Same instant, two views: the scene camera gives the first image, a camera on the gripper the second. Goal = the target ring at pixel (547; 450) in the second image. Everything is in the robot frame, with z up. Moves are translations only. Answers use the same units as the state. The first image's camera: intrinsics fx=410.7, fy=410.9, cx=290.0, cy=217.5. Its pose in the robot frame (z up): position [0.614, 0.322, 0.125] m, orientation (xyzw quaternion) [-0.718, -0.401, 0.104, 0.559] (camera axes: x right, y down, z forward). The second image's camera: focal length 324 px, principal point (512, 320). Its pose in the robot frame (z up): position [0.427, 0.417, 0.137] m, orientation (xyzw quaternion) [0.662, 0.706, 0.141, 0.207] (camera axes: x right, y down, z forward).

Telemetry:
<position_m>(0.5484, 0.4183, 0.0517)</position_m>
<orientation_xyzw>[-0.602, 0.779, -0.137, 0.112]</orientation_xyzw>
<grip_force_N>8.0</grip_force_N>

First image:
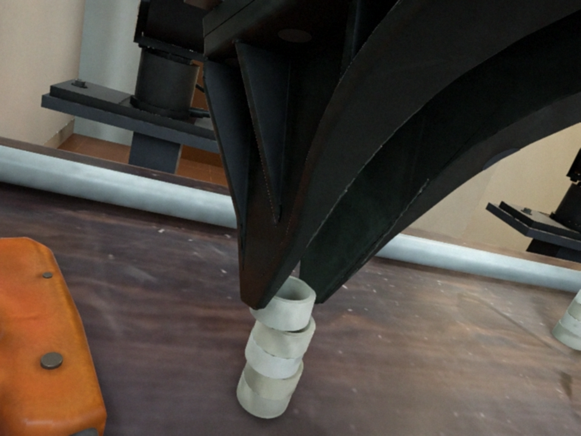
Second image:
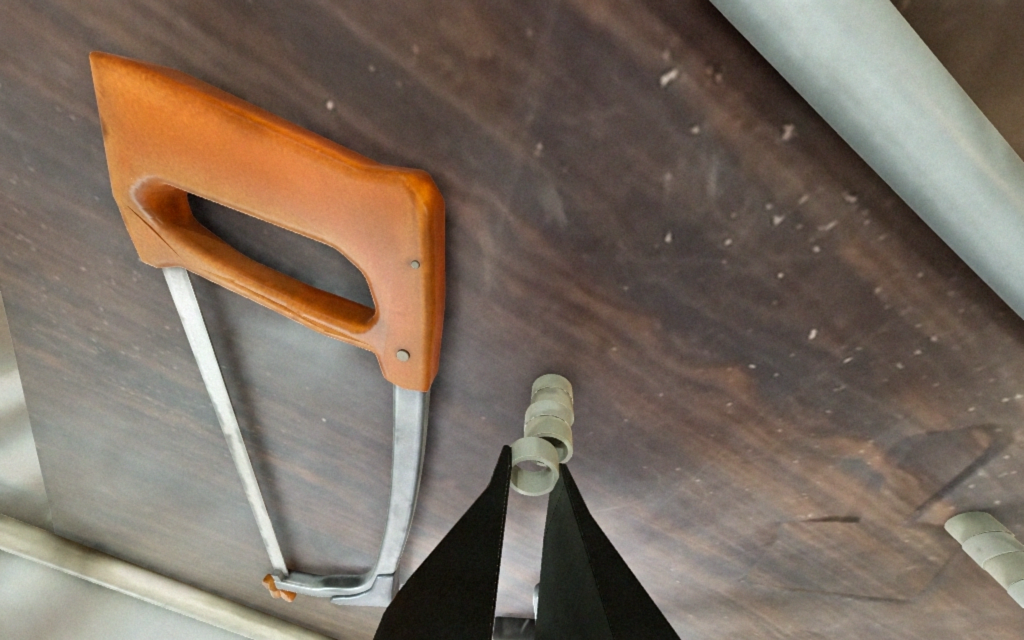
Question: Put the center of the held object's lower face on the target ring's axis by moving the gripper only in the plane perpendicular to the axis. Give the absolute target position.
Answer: (0.5481, 0.4246, 0.0517)
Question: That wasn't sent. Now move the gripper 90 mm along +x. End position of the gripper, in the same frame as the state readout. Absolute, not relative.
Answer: (0.6384, 0.4183, 0.0517)
